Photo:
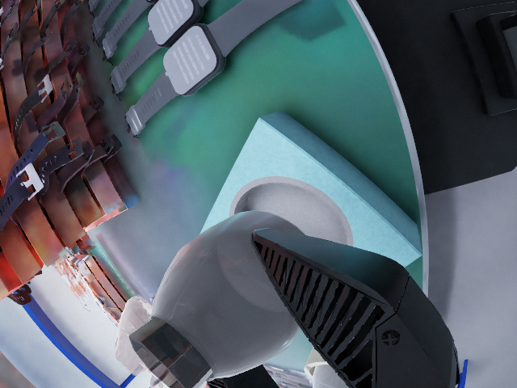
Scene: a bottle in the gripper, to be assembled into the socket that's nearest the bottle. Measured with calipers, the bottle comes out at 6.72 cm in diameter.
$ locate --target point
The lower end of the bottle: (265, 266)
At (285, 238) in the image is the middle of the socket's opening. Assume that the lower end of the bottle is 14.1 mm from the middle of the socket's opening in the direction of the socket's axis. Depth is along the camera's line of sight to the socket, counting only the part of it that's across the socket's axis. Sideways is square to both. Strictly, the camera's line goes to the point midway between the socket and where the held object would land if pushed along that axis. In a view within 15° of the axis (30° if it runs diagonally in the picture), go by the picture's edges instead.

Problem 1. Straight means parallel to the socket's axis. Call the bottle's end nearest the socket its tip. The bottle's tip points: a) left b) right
b
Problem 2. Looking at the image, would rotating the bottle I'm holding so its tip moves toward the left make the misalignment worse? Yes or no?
No
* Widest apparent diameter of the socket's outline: 120 px
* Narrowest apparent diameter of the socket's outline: 90 px
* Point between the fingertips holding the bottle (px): (217, 265)
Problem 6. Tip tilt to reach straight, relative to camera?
11° toward the camera.
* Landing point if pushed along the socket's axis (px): (275, 250)
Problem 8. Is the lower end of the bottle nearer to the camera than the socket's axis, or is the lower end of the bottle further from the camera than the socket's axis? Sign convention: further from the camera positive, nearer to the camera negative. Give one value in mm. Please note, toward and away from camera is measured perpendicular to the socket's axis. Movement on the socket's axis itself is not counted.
13
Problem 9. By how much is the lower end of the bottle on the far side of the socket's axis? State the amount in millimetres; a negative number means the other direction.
13
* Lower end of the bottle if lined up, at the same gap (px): (275, 254)
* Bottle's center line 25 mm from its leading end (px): (241, 291)
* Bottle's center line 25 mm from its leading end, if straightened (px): (242, 298)
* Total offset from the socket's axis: 13 mm
